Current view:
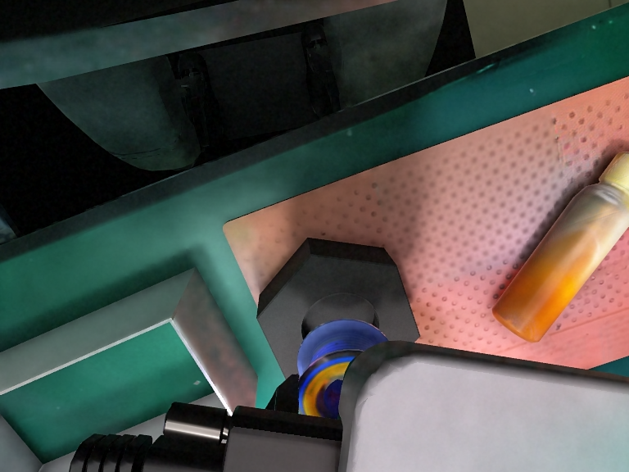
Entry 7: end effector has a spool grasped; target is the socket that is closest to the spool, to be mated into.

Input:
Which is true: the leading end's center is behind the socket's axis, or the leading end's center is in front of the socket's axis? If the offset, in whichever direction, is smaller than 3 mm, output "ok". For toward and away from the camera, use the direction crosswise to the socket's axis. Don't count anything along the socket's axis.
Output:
in front
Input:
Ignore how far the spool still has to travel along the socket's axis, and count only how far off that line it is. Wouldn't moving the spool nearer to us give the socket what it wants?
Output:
No
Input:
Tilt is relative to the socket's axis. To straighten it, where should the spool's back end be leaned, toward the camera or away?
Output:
It should be leaned away from the camera.
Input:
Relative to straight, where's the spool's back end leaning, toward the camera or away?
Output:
It's leaning toward the camera.
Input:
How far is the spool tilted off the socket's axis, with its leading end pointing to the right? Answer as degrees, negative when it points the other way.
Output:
7
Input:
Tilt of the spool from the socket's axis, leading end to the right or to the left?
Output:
right
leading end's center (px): (345, 360)
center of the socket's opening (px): (340, 328)
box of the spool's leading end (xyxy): [297, 318, 394, 400]
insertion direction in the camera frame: [-0.08, -0.30, 0.95]
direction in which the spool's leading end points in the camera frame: [0.04, -0.29, 0.96]
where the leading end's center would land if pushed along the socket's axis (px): (333, 314)
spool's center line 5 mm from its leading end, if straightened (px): (347, 367)
